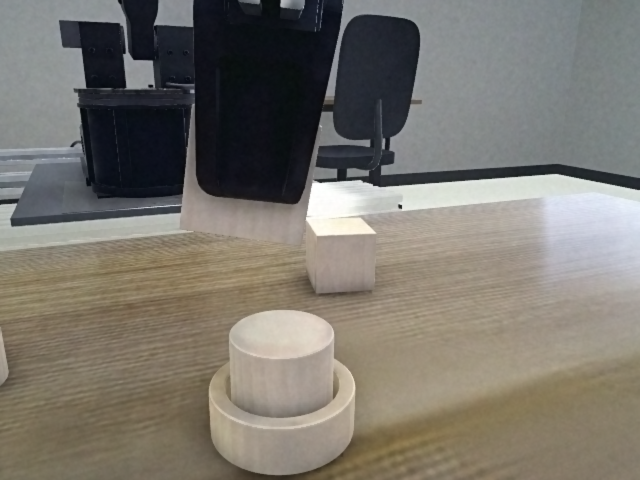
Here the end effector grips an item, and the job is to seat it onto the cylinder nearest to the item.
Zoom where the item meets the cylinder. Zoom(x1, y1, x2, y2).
zoom(90, 140, 380, 430)
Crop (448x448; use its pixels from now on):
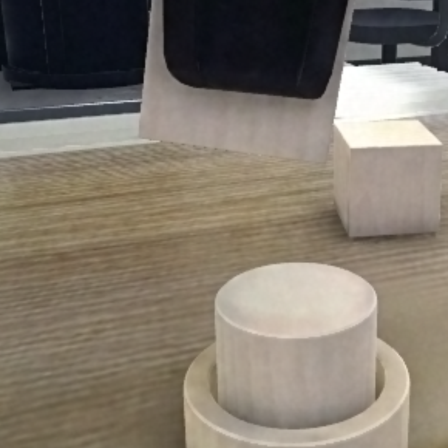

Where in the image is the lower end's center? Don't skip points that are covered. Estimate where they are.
(238, 127)

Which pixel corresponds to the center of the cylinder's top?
(296, 294)

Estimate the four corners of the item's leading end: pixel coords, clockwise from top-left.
(164, 95), (318, 118), (326, 165), (137, 139)

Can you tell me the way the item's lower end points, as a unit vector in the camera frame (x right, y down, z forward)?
[-0.17, 0.94, 0.28]

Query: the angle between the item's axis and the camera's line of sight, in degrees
74.2 degrees

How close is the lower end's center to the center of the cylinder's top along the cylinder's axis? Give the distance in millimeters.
30 mm

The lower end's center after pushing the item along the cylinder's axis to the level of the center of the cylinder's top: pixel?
(242, 286)

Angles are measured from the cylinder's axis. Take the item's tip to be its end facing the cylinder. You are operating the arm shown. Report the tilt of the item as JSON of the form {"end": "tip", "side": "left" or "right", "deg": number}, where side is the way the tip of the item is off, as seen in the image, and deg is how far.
{"end": "tip", "side": "left", "deg": 9.0}

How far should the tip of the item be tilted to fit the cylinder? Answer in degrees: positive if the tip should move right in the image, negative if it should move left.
+9.0°

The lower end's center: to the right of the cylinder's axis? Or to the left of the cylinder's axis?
left

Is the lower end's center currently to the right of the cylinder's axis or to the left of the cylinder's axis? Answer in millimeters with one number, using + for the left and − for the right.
10

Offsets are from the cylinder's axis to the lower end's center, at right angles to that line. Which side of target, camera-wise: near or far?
Far.

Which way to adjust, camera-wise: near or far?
Near.

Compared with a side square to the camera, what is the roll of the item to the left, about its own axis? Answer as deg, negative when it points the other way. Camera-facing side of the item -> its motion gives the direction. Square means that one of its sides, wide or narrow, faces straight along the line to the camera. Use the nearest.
0.9
